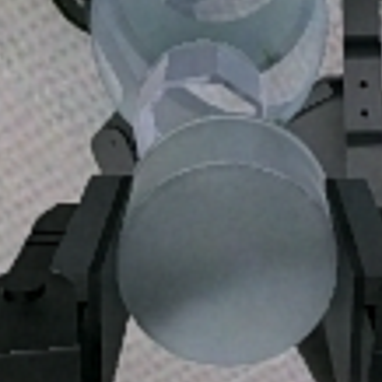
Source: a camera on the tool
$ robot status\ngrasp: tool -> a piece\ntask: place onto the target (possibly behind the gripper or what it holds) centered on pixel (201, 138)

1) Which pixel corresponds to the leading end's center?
[228, 210]

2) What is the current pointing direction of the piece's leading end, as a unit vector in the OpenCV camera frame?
[-0.02, -0.19, 0.98]

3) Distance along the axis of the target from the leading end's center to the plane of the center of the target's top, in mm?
28.2 mm

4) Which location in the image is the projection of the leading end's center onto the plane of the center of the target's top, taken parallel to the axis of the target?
[229, 137]

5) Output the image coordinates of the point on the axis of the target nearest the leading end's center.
[195, 211]

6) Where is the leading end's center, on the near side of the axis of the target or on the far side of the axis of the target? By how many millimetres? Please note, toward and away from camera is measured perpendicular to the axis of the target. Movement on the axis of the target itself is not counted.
Near side, 0.3 mm

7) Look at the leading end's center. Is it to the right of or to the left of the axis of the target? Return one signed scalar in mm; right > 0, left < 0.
5.4

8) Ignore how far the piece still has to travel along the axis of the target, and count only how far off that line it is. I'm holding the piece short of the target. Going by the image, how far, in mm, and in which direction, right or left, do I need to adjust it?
5.4 mm, left

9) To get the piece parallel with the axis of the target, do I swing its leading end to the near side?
Yes
